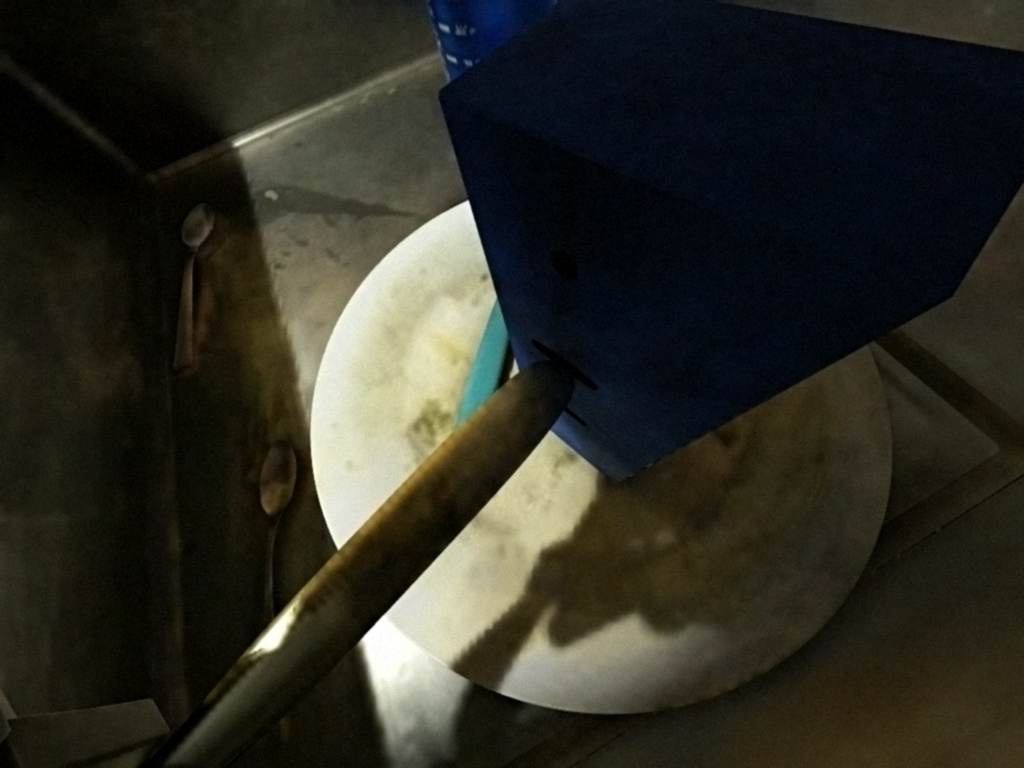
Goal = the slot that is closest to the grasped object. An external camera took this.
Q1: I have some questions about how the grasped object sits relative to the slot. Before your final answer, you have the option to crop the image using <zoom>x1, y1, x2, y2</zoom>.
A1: <zoom>390, 260, 720, 590</zoom>
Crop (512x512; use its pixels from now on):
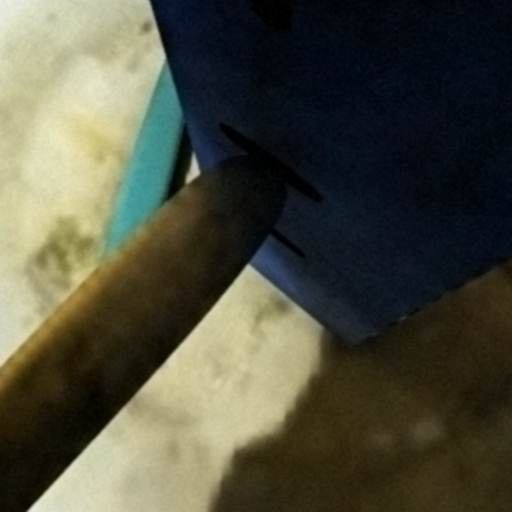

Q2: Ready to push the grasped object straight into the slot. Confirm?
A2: No. Swing the grasped object's rear end 6° further from the camera, pivoting on its leading end. Then guide it straight in.
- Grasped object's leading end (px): (268, 165)
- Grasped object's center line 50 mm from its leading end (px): (28, 416)
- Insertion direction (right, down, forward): [0.68, -0.71, 0.19]

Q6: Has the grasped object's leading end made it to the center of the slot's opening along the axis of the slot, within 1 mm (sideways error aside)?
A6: Yes
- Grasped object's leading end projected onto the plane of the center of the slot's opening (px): (271, 163)
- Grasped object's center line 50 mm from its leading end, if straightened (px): (40, 413)
